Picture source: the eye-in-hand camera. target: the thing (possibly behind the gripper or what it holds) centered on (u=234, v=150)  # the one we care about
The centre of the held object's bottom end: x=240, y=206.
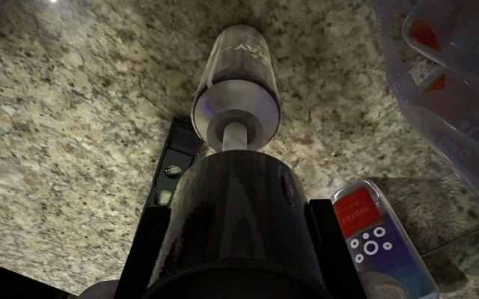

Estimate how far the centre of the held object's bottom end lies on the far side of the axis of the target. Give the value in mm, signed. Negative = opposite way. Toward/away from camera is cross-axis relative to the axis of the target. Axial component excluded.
4.8
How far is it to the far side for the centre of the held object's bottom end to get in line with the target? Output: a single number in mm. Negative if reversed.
-4.8
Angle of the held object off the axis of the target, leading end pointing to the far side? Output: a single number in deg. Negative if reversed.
6
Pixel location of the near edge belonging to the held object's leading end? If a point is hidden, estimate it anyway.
x=242, y=149
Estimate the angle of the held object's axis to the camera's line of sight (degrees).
40 degrees
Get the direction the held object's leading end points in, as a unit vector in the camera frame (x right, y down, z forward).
[0.01, -0.48, 0.87]
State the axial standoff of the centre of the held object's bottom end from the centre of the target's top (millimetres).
31.7 mm
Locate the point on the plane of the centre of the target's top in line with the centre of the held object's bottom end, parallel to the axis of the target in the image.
x=240, y=158
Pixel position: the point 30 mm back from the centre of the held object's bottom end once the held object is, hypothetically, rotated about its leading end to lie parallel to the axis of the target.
x=239, y=278
